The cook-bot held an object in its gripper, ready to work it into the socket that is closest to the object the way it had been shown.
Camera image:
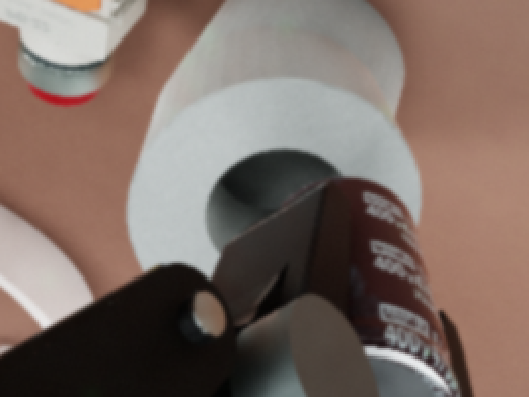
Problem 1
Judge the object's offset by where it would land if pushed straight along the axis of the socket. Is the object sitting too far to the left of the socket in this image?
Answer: No

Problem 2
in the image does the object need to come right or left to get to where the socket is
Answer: left

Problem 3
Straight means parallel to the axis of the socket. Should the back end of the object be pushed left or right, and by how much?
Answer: Right, 5°

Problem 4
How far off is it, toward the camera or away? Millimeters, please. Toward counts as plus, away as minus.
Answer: +1.5 mm

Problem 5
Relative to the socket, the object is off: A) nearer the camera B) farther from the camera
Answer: A

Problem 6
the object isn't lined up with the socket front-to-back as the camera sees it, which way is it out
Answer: forward, toward the camera
